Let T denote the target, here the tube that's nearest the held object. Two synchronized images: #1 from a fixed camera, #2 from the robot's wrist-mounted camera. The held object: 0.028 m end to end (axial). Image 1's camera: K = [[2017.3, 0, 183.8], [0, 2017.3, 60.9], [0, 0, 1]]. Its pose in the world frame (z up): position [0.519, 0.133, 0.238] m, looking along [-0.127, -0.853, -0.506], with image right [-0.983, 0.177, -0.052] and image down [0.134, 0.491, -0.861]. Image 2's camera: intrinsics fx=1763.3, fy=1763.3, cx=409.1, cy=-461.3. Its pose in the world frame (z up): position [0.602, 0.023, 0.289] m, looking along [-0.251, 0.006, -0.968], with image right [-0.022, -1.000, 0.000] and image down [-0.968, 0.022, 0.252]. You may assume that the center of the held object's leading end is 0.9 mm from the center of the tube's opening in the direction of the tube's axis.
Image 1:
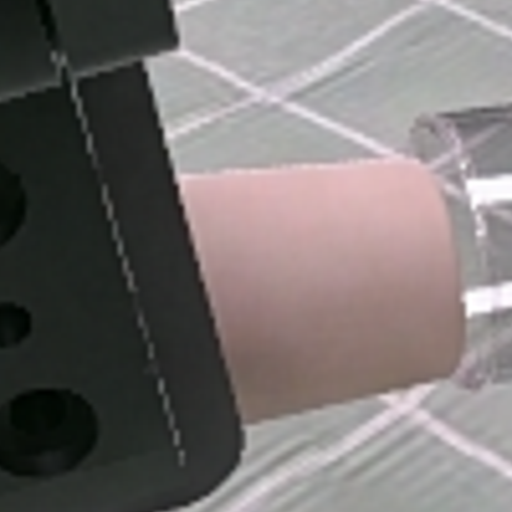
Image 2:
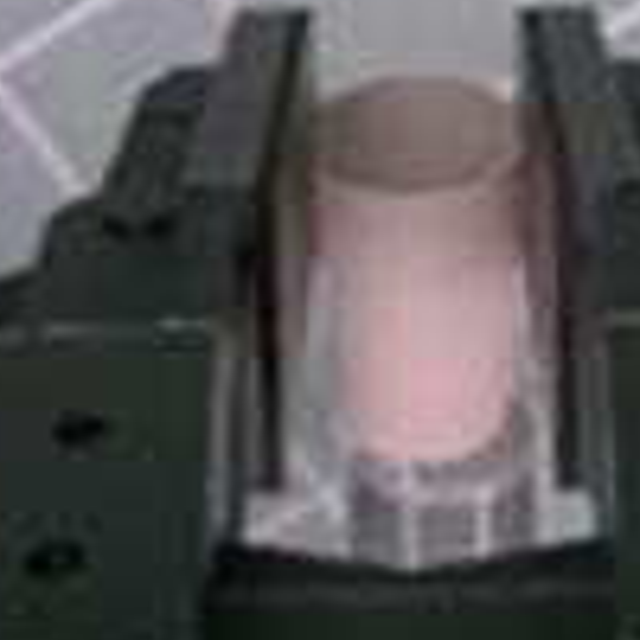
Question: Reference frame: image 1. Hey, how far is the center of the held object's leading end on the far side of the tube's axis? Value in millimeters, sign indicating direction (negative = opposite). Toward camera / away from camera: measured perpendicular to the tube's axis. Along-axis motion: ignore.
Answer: -1.6
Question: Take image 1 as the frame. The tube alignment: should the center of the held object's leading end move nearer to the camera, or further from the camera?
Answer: Further
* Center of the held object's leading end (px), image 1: [436, 266]
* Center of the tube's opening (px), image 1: [441, 252]
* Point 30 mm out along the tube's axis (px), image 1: [14, 312]
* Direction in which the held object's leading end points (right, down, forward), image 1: [0.98, -0.14, 0.12]
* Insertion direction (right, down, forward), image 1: [0.98, -0.12, 0.13]
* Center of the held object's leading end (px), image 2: [422, 403]
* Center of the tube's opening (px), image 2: [442, 409]
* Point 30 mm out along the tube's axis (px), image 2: [436, 117]
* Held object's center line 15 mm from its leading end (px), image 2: [419, 258]
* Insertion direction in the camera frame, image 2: [0.02, 0.96, 0.26]
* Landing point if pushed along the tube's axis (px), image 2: [423, 411]
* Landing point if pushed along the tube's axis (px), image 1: [448, 264]
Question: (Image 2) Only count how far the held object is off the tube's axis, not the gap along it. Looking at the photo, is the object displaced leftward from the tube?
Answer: Yes
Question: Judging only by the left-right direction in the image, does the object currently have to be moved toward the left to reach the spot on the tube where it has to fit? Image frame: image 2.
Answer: No
